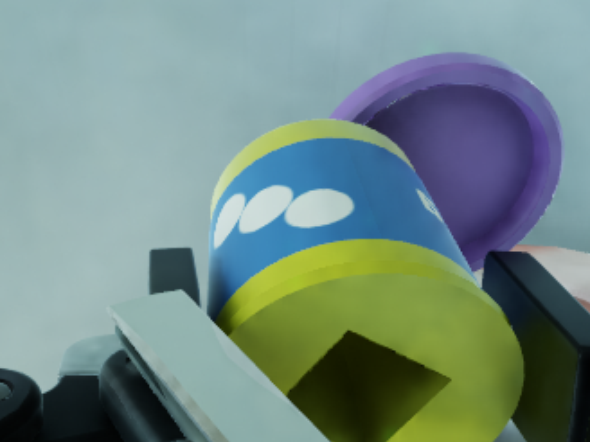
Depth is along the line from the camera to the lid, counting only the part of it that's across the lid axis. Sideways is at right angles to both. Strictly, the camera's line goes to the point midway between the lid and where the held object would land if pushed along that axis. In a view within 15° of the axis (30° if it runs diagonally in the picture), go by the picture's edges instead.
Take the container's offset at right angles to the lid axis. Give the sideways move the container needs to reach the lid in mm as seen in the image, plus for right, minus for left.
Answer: +22.4 mm

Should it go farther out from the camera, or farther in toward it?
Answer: Farther out from the camera, 16.0 mm.

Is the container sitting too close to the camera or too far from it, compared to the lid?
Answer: Too close

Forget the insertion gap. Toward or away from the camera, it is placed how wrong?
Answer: Too much toward the camera

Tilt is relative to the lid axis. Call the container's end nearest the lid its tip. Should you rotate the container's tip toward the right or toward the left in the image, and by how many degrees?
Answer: Toward the left, 6.5°
